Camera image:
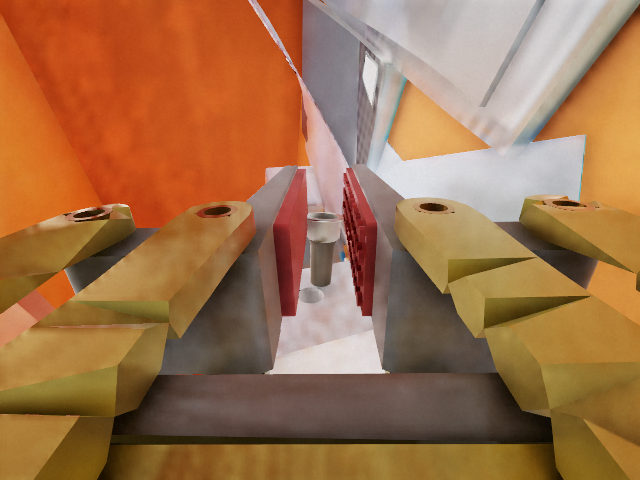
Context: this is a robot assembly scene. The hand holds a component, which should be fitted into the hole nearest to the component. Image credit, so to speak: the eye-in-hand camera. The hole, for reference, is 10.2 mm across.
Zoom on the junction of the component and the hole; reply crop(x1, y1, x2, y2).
crop(250, 180, 400, 330)
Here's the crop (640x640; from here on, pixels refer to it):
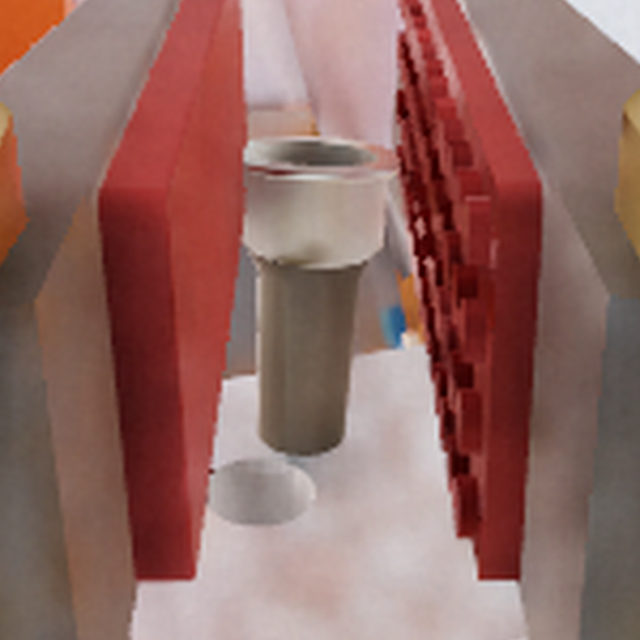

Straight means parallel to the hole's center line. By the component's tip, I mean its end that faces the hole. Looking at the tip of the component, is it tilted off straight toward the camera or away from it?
Toward

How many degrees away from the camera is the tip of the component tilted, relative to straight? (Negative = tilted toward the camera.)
-9°

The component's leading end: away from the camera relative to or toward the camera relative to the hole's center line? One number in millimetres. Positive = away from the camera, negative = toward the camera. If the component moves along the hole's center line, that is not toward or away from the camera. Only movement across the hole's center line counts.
5.0

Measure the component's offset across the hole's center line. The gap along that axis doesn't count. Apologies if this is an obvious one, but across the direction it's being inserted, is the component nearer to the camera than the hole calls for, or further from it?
further

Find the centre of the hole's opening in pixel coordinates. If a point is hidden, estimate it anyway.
[259, 491]

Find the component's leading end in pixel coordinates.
[300, 439]

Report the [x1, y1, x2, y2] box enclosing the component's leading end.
[256, 421, 344, 459]

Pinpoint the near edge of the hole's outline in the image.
[257, 527]

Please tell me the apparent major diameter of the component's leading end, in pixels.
88 px

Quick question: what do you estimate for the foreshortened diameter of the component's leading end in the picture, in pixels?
38 px

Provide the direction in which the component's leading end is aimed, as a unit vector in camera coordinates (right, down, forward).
[-0.05, 0.96, 0.29]

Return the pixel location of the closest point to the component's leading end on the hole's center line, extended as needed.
[259, 470]
